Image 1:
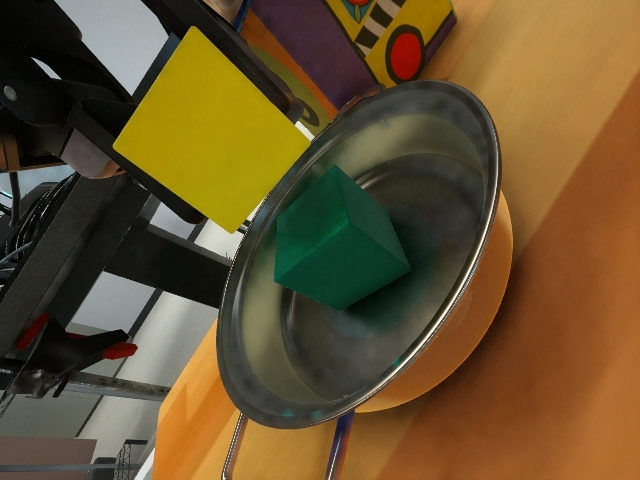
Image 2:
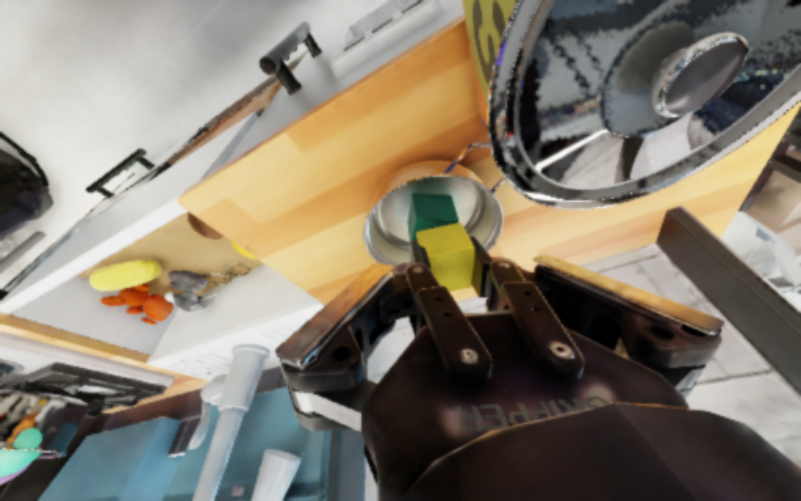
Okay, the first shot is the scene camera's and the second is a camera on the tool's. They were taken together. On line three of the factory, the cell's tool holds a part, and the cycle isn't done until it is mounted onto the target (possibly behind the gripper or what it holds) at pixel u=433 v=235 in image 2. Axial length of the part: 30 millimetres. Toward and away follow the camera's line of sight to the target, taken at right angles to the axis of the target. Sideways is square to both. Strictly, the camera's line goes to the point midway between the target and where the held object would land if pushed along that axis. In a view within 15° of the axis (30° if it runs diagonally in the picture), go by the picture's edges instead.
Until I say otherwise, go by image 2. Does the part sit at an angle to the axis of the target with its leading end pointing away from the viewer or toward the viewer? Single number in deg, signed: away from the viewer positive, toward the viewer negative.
13
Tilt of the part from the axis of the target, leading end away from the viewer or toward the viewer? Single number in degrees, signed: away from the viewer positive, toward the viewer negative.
13
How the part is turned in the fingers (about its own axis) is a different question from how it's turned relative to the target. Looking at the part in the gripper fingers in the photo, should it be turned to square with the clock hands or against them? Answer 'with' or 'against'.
with
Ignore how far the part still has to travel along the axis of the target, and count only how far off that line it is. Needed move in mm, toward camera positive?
-3.3 mm
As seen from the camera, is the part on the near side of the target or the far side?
near
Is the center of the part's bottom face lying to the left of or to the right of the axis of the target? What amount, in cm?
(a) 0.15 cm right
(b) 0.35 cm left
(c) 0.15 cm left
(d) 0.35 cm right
d
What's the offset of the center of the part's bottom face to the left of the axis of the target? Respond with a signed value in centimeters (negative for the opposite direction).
-0.35
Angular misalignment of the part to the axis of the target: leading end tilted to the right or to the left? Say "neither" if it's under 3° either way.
left
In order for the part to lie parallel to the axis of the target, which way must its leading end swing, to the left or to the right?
right
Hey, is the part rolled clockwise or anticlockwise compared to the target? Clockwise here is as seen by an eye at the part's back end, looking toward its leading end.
anticlockwise
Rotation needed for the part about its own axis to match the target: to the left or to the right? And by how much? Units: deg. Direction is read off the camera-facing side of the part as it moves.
right, 17°
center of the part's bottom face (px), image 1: (273, 181)
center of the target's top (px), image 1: (304, 219)
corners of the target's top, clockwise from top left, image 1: (276, 217), (334, 162), (349, 222), (271, 282)
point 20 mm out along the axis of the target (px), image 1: (247, 181)
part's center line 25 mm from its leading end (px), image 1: (194, 113)
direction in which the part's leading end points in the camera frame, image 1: [0.72, 0.60, 0.34]
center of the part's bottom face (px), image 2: (441, 245)
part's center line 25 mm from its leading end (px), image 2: (449, 268)
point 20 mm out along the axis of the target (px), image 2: (438, 256)
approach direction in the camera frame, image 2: [-0.06, -0.74, 0.67]
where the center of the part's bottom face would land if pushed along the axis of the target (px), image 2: (437, 231)
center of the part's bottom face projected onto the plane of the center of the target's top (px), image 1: (308, 206)
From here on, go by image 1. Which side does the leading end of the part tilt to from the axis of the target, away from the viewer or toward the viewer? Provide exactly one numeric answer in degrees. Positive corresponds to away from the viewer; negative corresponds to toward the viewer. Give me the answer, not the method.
-12
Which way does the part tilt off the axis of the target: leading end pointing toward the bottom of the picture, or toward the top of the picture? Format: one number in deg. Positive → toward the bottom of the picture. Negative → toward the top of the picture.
6
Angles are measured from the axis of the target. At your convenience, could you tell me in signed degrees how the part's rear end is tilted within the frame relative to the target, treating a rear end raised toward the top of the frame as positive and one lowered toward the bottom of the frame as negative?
+6°
